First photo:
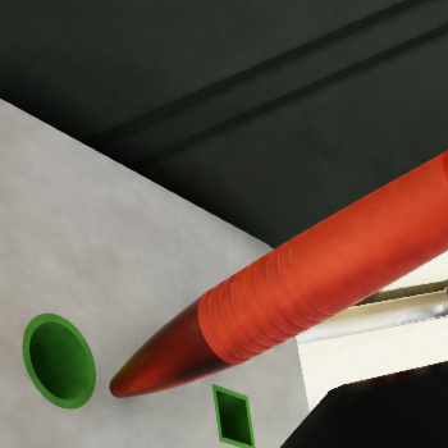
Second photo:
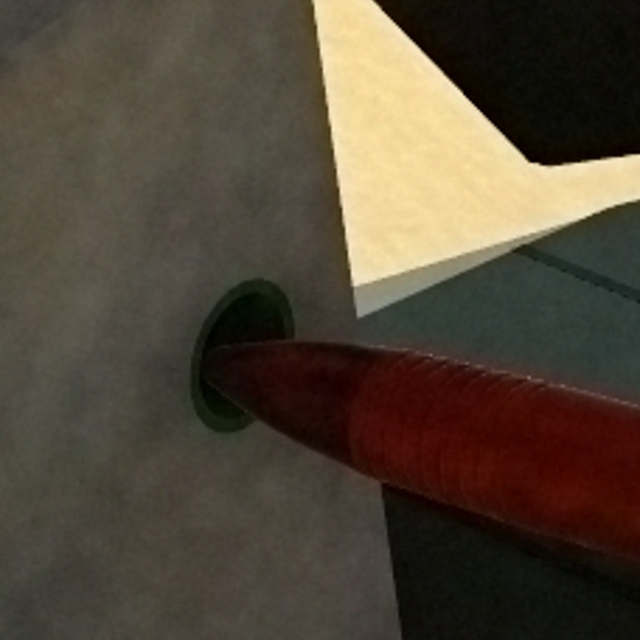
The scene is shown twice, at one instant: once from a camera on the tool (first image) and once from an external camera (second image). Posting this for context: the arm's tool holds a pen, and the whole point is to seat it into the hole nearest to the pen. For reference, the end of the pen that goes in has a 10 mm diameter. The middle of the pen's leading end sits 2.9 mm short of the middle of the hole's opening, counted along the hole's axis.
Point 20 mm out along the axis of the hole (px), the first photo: (190, 289)
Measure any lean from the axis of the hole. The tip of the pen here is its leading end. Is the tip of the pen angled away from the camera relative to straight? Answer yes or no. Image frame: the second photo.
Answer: no
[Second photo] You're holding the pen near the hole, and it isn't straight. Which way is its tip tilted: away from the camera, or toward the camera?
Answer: toward
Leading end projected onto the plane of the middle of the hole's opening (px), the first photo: (97, 398)
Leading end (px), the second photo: (210, 364)
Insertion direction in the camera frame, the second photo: [-0.75, -0.25, 0.61]
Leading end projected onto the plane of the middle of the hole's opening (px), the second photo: (184, 354)
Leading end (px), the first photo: (115, 389)
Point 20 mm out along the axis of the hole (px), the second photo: (429, 420)
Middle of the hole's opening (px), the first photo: (60, 360)
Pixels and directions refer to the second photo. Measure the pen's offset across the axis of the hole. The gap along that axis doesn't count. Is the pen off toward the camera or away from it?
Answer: toward
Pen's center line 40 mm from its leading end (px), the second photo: (618, 477)
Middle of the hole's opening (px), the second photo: (242, 356)
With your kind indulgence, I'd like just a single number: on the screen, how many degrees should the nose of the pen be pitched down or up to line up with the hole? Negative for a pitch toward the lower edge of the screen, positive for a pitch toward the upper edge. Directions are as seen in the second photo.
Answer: +3°
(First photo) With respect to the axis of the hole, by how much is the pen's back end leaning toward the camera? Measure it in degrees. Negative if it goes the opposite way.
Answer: 3
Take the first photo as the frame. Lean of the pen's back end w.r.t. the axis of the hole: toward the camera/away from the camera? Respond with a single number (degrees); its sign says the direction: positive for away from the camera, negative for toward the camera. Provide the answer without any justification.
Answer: -3
